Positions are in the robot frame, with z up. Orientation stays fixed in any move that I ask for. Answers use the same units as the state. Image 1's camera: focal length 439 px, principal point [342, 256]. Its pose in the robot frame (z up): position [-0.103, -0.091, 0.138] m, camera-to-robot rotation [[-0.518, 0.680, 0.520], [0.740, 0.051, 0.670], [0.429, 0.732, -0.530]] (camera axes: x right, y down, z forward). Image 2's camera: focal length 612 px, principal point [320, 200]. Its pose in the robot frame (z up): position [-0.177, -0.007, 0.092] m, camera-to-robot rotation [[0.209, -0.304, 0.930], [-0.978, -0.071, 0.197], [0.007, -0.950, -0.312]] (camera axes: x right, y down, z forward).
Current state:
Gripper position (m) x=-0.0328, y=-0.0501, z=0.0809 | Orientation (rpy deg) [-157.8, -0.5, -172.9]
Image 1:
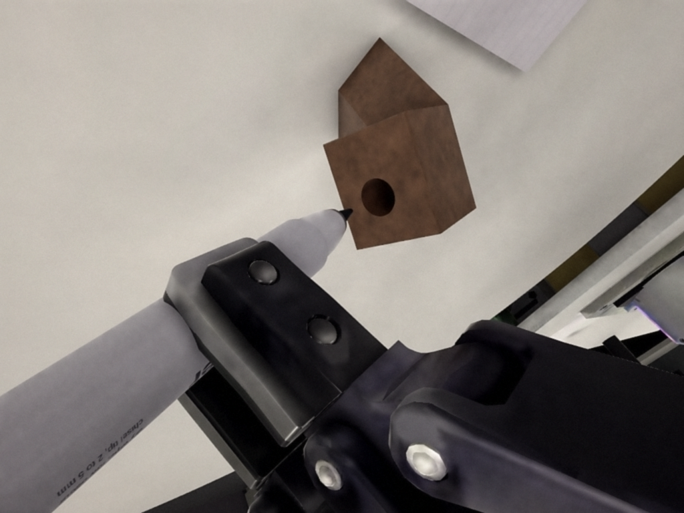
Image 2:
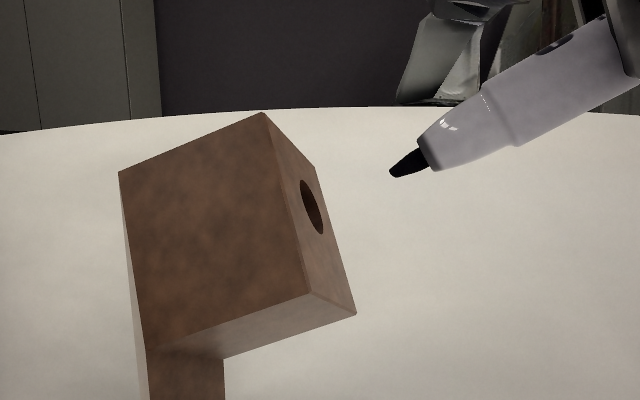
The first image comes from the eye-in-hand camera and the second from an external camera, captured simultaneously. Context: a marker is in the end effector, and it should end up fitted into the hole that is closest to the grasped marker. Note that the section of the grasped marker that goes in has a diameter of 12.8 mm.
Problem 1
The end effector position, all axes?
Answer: x=-0.0328, y=-0.0501, z=0.0809

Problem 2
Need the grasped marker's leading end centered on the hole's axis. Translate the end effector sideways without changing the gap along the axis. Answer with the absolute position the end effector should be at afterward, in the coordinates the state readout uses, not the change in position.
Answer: x=-0.0328, y=-0.0503, z=0.0804
